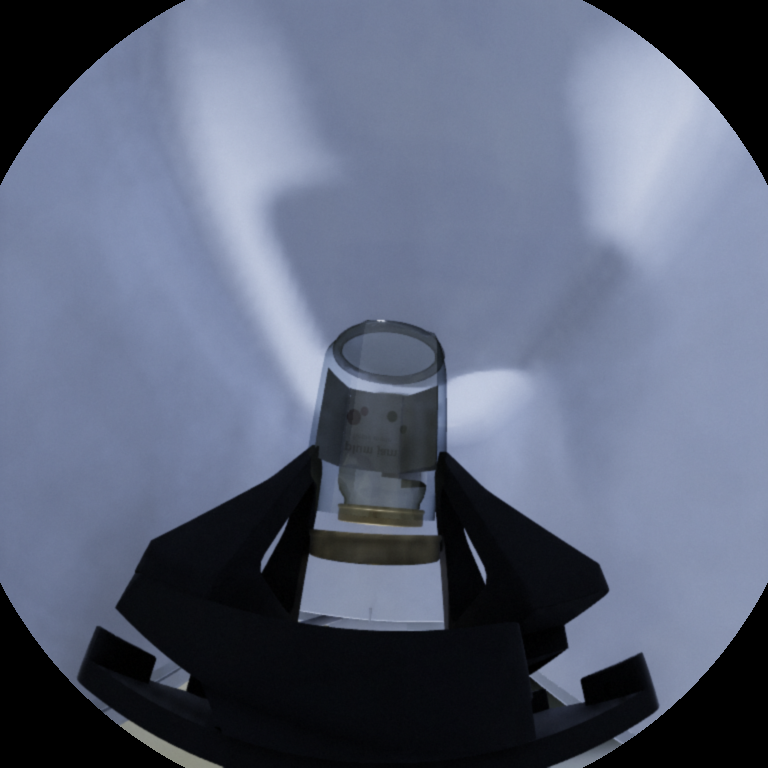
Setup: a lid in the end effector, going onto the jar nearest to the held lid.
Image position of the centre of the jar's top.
(374, 517)
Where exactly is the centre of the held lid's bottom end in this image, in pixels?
(375, 534)
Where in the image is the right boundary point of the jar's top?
(434, 520)
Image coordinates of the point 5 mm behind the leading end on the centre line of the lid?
(374, 547)
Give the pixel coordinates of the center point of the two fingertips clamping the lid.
(379, 461)
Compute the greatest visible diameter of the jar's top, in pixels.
120 px
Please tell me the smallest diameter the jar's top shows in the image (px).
2 px
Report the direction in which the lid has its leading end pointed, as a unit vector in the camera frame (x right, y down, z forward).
[0.04, -0.87, 0.49]
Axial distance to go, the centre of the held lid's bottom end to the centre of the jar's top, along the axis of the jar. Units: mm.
6.4 mm
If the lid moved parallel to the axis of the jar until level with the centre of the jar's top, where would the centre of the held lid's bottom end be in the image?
(376, 517)
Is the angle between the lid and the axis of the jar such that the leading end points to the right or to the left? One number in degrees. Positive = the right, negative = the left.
-2.0
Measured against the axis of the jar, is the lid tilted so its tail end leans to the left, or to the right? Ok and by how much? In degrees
Right, 2.0 degrees
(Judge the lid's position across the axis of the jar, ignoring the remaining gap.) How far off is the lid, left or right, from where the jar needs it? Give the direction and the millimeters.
0.7 mm right
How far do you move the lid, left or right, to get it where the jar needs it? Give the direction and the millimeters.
0.7 mm left
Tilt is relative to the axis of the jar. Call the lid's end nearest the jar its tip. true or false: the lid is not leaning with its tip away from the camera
false
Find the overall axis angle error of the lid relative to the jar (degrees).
4.3 degrees
